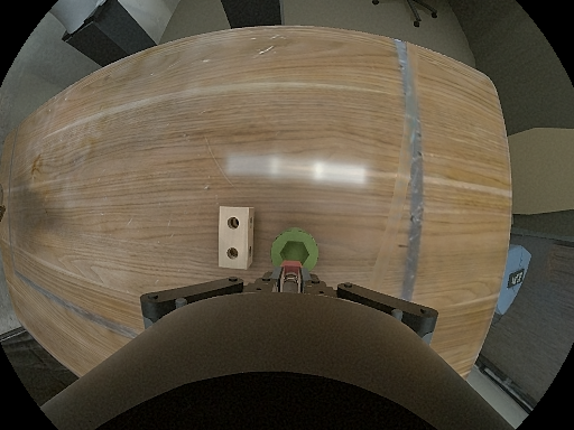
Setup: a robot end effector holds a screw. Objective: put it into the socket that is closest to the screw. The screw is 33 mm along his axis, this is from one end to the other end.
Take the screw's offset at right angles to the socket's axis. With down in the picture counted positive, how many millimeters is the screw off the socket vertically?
11.3 mm
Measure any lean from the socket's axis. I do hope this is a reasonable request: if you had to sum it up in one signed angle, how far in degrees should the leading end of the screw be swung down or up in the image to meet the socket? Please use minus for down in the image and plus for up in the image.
-5°
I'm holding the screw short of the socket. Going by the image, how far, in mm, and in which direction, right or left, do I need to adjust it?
2.8 mm, right
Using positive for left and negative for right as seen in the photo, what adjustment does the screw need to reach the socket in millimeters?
-2.8 mm
